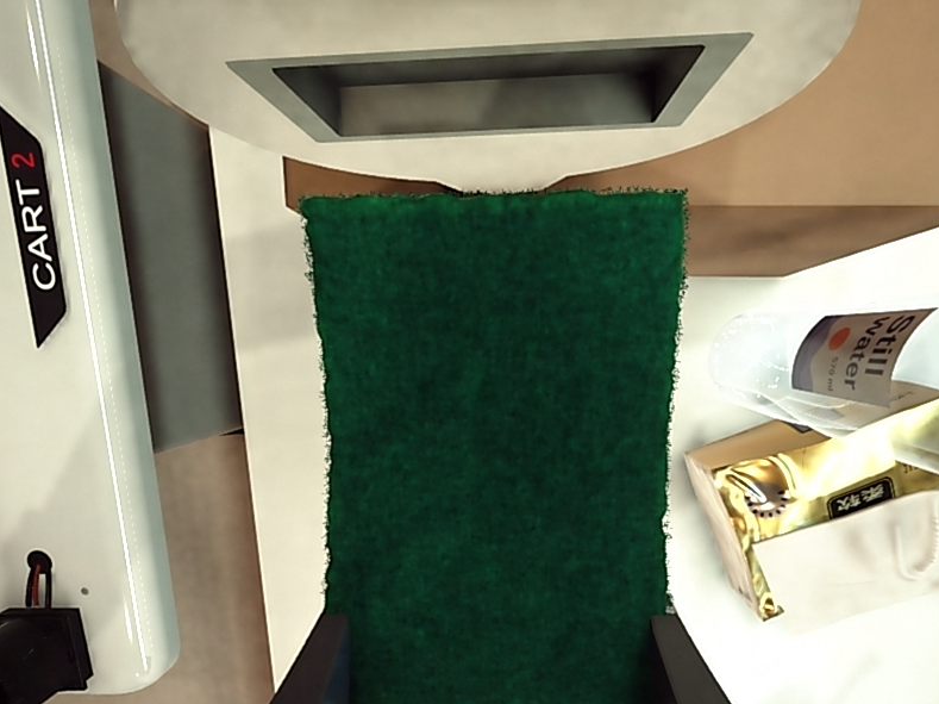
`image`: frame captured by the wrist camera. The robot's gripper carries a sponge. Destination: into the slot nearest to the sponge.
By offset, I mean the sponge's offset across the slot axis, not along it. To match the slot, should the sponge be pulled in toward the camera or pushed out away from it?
Pushed out
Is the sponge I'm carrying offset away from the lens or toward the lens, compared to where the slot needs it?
It's offset toward the lens.
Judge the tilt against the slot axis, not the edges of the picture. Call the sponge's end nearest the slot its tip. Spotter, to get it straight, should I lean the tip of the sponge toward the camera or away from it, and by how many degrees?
Toward the camera, 3°
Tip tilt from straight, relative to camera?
3° away from the camera.
